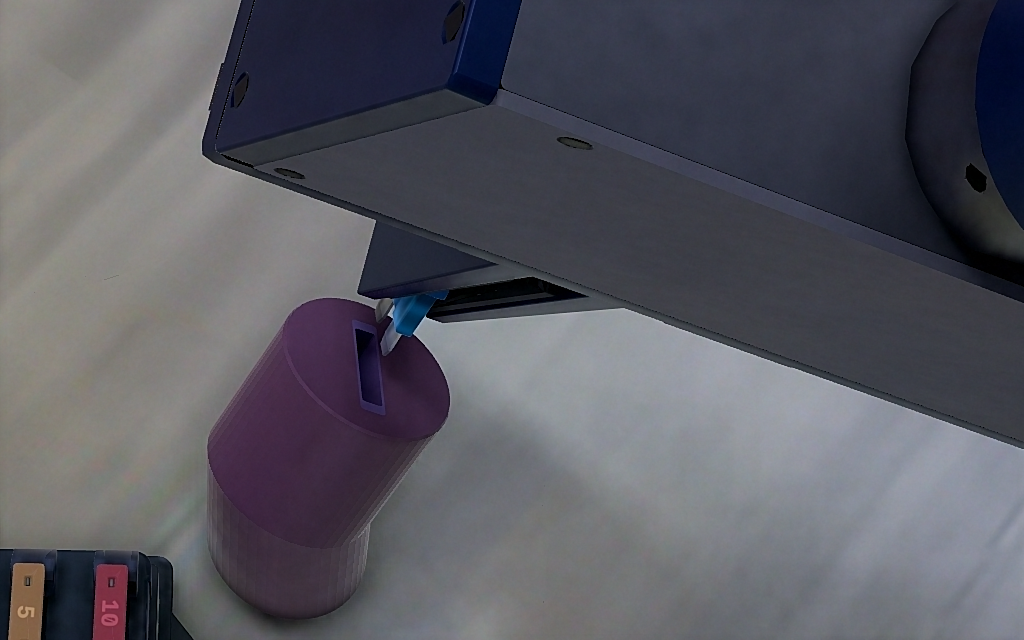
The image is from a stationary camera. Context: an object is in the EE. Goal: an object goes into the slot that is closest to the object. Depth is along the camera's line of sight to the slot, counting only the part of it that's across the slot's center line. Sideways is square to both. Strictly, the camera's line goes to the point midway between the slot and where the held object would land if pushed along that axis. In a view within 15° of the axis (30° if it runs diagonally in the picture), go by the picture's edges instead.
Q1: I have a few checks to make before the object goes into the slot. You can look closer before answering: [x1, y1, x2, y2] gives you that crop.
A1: [280, 250, 450, 420]
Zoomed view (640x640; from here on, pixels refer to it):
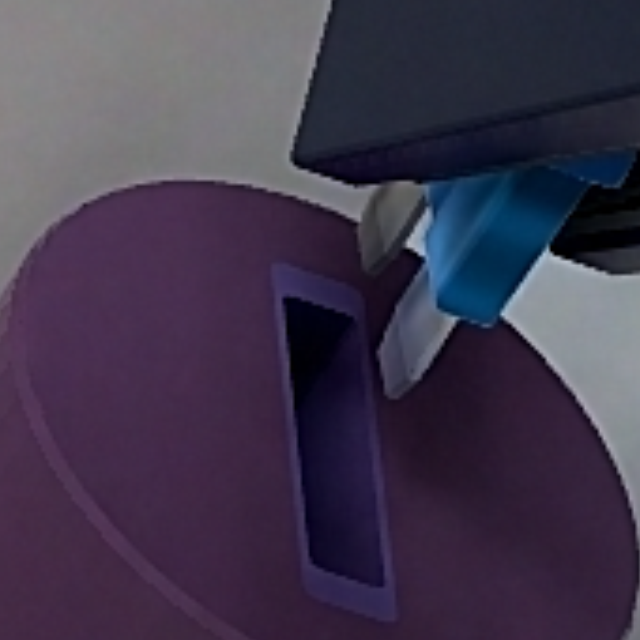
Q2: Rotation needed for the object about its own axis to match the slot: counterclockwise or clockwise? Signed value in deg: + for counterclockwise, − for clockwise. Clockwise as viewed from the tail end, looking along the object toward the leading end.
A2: 1
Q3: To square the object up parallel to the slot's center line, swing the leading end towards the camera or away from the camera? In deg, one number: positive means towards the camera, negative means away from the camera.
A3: -5
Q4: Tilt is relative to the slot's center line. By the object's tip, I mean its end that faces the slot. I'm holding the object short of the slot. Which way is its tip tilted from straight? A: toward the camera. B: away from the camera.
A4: A
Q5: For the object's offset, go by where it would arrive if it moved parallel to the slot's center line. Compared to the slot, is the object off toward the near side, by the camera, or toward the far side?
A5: Toward the far side, 4.2 mm.
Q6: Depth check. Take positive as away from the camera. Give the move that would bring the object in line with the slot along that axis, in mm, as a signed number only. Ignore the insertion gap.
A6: -4.2
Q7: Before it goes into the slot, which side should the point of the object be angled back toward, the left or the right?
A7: It should be angled back toward the left.
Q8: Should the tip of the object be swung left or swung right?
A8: It should be swung left.
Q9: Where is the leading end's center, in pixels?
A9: (376, 313)
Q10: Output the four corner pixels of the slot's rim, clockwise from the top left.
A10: (282, 292), (356, 317), (386, 590), (309, 565)
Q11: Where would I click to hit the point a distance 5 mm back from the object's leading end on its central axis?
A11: (425, 236)
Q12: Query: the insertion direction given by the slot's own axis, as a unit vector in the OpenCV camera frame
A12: [-0.49, 0.67, 0.56]
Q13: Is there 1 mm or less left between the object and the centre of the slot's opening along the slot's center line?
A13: No
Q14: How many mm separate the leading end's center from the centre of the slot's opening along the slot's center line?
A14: 4.4 mm
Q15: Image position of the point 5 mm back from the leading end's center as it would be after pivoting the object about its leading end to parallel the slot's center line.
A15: (426, 242)
